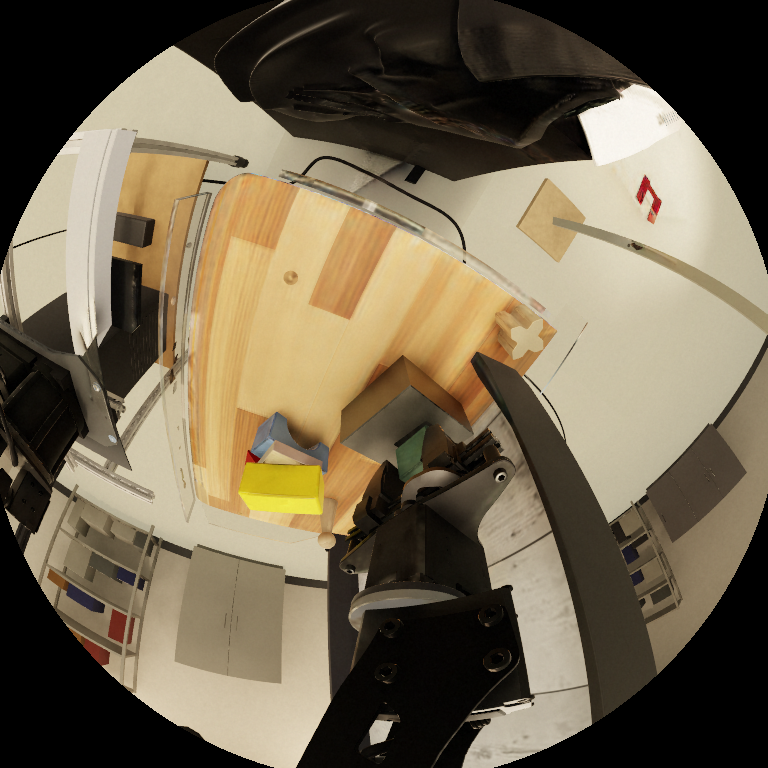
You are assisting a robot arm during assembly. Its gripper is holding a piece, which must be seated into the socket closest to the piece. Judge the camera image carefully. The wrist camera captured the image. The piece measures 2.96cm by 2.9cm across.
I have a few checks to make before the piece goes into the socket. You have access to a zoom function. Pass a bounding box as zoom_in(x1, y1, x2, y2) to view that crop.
zoom_in(360, 370, 470, 480)
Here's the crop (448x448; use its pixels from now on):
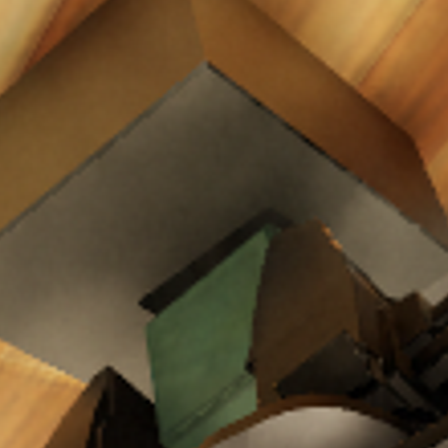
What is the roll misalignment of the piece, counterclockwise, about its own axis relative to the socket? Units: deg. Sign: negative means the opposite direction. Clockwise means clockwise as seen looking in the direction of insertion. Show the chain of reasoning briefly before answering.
Across its leading end, its midline runs from (197, 365) to (323, 264)
Matched to the socket, that would run from (198, 366) to (322, 263)
So it's rolled about 1° clockwise
Answer: -1
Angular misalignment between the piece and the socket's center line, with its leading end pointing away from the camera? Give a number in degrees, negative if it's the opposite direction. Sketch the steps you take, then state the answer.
If it were straight, the piece would be seen about 52° from end-on
It's seen about 40° from end-on
Its rear end leans 52 - 40 = 12° closer to the camera, so its leading end points farther from the camera
Answer: 12
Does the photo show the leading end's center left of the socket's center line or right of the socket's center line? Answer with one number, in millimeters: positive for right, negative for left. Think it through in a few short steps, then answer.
Leading end at (259, 316), socket at (257, 292)
Gap along the axis ≈ 6.3 mm
Pushed straight in, it lands at (252, 289)
Its miss has a component of 3.7 px left
Scale that way ≈ 5.64 px/mm
Offset = 3.7 / 5.64 = 0.7 mm
Answer: -0.7
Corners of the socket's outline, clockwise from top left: (134, 303), (268, 205), (375, 279), (247, 366)
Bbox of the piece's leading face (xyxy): [139, 217, 373, 403]
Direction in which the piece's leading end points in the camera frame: [-0.06, -0.43, 0.90]
